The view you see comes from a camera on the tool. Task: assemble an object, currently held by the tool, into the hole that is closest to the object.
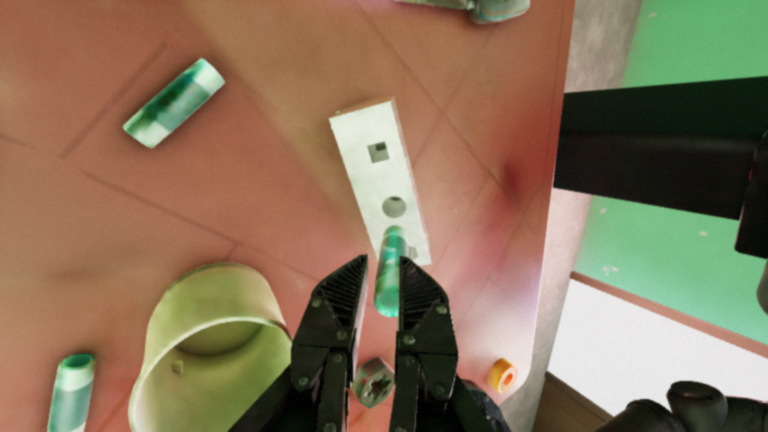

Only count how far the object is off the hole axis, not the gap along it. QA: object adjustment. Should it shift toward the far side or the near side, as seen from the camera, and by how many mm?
Near side, 12.6 mm

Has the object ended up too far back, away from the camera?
Yes

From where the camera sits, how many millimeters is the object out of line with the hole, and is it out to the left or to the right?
3.5 mm, to the right

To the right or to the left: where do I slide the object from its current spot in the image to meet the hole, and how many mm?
To the left, 3.5 mm

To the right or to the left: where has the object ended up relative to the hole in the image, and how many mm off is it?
To the right, 3.5 mm

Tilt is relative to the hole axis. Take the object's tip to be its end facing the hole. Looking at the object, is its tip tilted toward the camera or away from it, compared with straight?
away

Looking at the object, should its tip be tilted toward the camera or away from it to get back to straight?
toward

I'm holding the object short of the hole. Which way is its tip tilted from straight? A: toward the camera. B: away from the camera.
B
